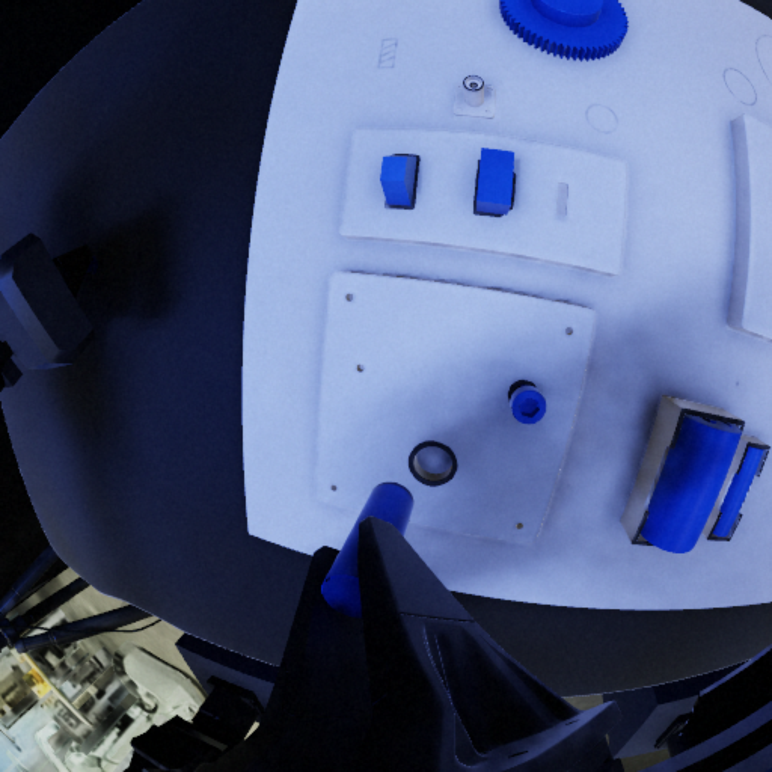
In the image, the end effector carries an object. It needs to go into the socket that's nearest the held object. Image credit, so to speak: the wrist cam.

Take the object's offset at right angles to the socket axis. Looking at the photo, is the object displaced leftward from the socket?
Yes
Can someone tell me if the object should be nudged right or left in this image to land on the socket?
It should be nudged right.
